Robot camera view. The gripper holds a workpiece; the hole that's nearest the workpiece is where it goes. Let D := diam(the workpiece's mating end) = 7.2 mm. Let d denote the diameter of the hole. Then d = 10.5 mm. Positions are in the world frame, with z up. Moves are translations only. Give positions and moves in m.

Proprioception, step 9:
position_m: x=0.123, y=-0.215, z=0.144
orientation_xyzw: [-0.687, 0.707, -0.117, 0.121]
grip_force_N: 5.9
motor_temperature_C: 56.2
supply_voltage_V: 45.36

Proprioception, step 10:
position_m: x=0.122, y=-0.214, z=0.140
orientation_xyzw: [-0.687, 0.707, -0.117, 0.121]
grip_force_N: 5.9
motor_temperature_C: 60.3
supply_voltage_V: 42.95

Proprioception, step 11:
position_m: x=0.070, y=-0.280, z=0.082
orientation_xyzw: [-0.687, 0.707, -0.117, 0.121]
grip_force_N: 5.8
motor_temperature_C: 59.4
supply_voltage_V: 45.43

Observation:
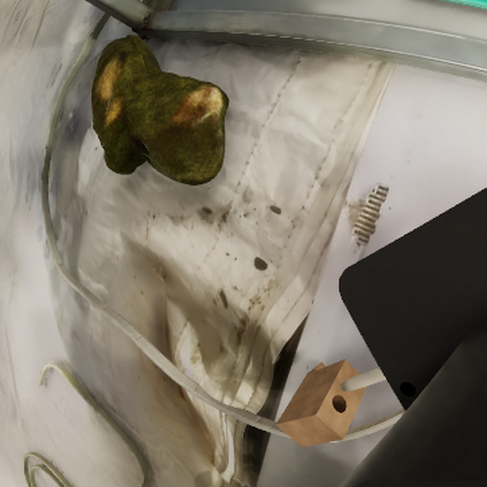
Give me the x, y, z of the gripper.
x=0.070, y=-0.280, z=0.082
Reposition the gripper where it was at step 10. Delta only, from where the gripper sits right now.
x=0.052, y=0.066, z=0.058
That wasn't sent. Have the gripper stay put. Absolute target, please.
x=0.070, y=-0.280, z=0.082
